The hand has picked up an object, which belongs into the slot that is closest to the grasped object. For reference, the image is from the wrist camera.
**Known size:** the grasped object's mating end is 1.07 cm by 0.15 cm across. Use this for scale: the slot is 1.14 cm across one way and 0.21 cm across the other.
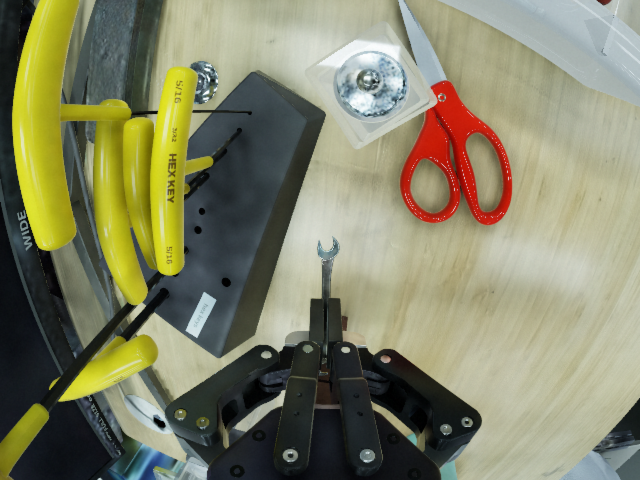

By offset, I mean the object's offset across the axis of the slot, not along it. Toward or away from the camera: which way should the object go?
Toward the camera
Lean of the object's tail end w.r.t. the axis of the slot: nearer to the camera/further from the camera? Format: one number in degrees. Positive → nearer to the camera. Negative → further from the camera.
-14
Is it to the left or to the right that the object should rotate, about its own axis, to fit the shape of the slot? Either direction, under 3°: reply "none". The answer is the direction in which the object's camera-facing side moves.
Left
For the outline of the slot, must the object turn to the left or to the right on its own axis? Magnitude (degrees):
12° left
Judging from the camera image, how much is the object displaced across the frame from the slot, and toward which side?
3.0 mm toward the left
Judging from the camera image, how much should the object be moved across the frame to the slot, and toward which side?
3.0 mm toward the right
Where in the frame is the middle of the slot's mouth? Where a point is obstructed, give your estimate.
(325, 381)
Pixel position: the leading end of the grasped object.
(321, 375)
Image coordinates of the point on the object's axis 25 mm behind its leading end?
(323, 341)
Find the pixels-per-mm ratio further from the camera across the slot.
1.2
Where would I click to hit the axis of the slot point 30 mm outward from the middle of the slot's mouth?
(328, 347)
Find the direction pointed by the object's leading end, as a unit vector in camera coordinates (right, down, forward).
[-0.05, 0.98, 0.18]
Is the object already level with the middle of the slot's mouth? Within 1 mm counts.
Yes
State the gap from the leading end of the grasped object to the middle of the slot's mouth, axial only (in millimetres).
0.8
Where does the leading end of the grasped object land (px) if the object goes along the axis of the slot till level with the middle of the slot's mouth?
(321, 376)
